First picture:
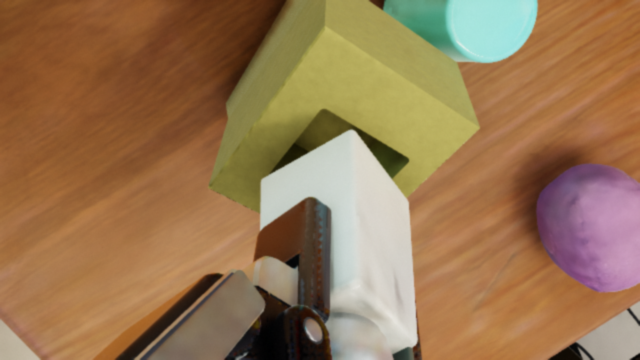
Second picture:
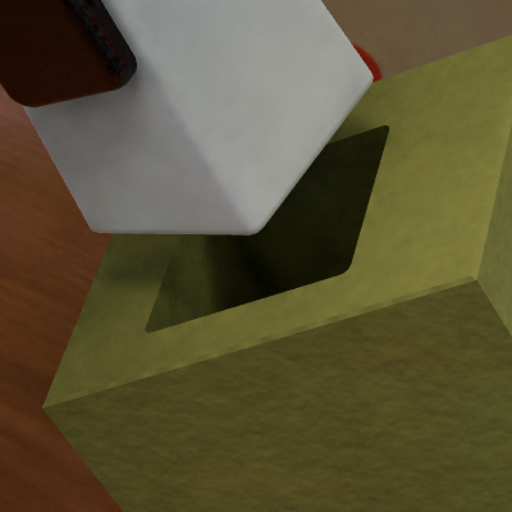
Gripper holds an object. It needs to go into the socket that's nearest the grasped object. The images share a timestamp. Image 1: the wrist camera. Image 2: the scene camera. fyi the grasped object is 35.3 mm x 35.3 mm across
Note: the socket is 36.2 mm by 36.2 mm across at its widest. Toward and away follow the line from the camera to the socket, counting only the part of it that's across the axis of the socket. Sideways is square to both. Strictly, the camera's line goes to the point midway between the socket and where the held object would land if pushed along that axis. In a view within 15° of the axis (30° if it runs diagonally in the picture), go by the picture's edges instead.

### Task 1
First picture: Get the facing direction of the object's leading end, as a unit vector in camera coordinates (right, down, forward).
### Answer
[0.01, -0.61, 0.79]

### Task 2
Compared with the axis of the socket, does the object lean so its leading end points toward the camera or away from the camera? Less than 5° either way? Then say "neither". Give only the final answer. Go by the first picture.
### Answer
neither

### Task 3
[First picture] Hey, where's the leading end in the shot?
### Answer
(335, 190)

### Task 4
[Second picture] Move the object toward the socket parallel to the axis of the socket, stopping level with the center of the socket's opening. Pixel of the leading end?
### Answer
(276, 220)

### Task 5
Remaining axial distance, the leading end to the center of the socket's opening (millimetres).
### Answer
12.9 mm

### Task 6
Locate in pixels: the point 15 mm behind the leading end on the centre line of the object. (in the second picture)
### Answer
(186, 80)

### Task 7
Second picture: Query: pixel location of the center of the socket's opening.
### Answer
(268, 227)

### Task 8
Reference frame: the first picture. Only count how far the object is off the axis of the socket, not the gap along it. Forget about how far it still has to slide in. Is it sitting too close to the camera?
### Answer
Yes

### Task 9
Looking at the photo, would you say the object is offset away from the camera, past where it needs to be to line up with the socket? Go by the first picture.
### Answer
No

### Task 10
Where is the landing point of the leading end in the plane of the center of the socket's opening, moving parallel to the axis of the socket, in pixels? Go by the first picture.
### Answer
(335, 166)

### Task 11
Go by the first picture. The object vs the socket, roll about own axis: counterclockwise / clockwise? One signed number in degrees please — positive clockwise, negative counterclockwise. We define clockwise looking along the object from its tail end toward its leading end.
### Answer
22

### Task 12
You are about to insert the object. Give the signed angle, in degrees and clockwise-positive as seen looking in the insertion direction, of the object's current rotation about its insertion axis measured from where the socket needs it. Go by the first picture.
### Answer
+22°

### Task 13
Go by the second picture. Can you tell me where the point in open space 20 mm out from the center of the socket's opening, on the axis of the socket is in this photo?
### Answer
(202, 128)

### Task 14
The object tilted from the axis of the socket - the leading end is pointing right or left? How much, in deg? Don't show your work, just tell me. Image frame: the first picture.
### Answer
1° left

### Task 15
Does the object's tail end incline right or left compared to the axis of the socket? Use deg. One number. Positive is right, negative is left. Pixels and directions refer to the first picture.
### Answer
1

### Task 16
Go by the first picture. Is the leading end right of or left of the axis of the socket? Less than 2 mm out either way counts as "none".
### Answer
none

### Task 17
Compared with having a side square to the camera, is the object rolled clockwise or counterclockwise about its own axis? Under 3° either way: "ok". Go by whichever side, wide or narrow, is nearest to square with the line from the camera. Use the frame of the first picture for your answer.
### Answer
counterclockwise

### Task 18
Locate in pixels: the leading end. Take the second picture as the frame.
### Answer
(234, 158)

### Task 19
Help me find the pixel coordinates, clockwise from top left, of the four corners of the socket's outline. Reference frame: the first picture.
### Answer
(322, 106), (411, 159), (348, 222), (264, 179)

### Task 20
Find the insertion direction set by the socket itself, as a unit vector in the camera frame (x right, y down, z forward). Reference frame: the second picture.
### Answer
[0.46, 0.70, 0.55]

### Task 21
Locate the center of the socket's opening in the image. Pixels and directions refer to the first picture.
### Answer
(336, 169)

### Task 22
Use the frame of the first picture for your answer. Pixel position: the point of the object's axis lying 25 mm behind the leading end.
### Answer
(337, 244)

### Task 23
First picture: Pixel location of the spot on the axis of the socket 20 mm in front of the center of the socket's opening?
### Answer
(336, 209)

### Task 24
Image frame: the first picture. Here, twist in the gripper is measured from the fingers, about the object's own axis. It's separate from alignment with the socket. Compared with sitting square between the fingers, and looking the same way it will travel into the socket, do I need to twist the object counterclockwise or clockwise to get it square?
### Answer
counterclockwise
